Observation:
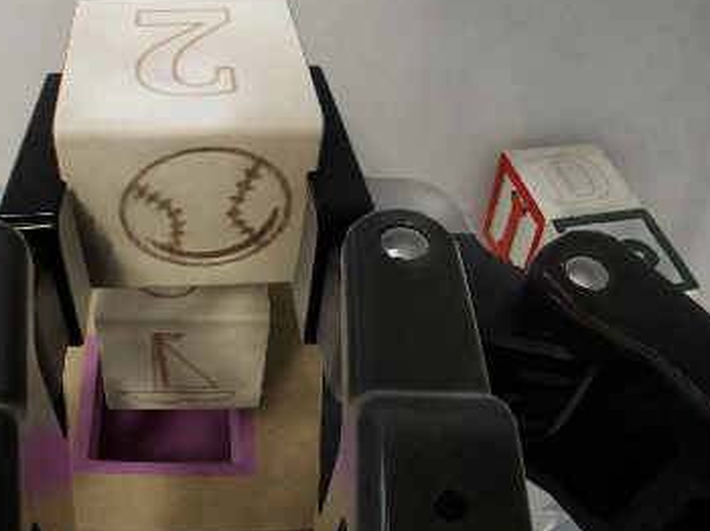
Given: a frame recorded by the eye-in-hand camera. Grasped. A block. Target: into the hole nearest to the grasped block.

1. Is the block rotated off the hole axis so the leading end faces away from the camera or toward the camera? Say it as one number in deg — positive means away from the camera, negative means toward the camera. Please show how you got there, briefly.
If it were straight, the block would be seen about 50° from end-on
It's seen about 43° from end-on
Its rear end leans 50 - 43 = 7° toward the camera, so its leading end points away from the camera
Final answer: +7
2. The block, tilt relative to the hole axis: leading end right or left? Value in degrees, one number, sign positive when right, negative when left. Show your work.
Leading end at (187, 212)
20 mm back along its center line: (185, 110)
If it were straight, that would be at (191, 100)
The difference has a component of 5.2 px left
At about 7.39 px/mm, that's 5.2 / 7.39 = 0.7 mm
Its rear end leans asin(0.7 / 20) = 2° that way, so its leading end points right
Final answer: +2
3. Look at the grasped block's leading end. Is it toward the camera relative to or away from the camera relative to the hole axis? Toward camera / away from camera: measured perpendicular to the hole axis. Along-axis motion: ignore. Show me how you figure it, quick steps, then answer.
Leading end at (187, 212), hole at (165, 401)
Gap along the axis ≈ 56.7 mm
Pushed straight in, it lands at (179, 414)
Its miss has a component of 13.0 px toward the camera
Scale that way ≈ 3.82 px/mm
Offset = 13.0 / 3.82 = 3.4 mm
Final answer: Toward
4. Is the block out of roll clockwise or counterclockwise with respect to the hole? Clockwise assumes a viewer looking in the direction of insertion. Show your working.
Across its leading end, its midline runs from (89, 215) to (285, 209)
Matched to the hole, that would run from (89, 213) to (285, 211)
So it's rolled about 2° counterclockwise
Final answer: Counterclockwise
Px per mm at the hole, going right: 4.7
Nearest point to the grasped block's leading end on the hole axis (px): (167, 198)
